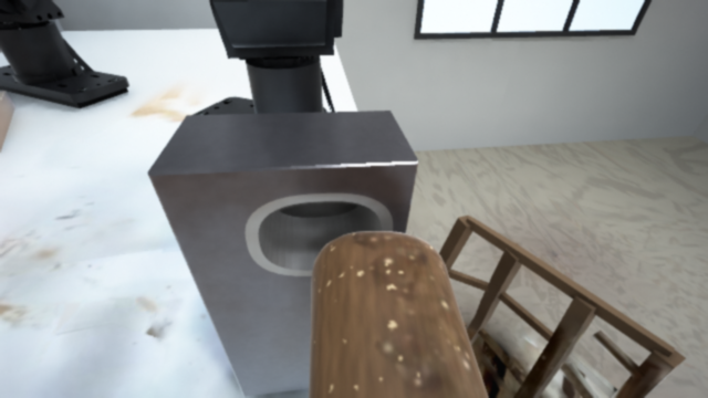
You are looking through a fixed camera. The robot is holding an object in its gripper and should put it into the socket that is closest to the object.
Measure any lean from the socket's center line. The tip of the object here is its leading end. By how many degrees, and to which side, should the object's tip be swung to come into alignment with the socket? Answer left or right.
5 degrees, left
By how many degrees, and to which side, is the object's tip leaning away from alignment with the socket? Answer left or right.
5 degrees, right
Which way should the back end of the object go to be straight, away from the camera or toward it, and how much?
Away from the camera, 6 degrees.
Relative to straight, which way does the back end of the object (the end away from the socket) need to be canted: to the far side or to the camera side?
Far side
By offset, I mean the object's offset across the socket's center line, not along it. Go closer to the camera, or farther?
Closer.
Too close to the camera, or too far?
Too far.
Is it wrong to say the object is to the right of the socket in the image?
No
